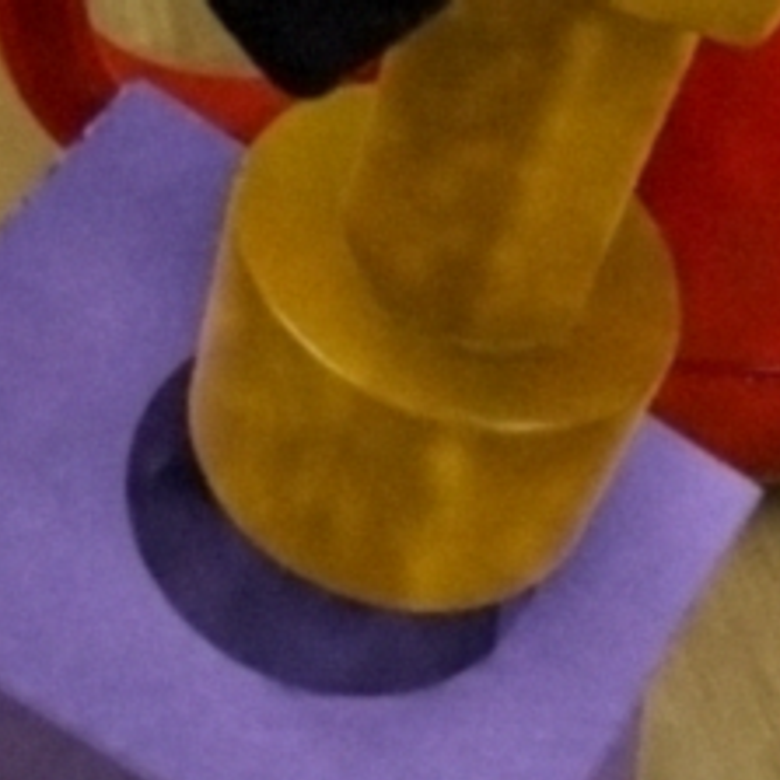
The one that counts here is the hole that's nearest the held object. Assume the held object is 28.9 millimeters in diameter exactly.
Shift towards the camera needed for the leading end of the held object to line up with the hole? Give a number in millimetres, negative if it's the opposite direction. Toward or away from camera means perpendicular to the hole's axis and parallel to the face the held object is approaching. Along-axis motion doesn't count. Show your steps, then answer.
Leading end at [395, 444], hole at [342, 502]
Gap along the axis ≈ 6.4 mm
Pushed straight in, it lands at [379, 487]
Its miss has a component of 27.4 px further from the camera
Scale that way ≈ 11.94 px/mm
Offset = 27.4 / 11.94 = 2.3 mm
Final answer: 2.3
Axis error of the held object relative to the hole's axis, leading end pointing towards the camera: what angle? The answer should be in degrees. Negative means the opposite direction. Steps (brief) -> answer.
Leading end at [395, 444]
30 mm back along its center line: [510, 119]
If it were straight, that would be at [496, 182]
The difference has a component of 67.6 px further from the camera
At about 13.98 px/mm, that's 67.6 / 13.98 = 4.8 mm
Its back end leans asin(4.8 / 30) = 9° that way, so its leading end points nearer to the camera
Final answer: 9
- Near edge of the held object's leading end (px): [338, 600]
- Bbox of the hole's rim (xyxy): [125, 321, 545, 696]
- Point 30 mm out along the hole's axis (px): [427, 264]
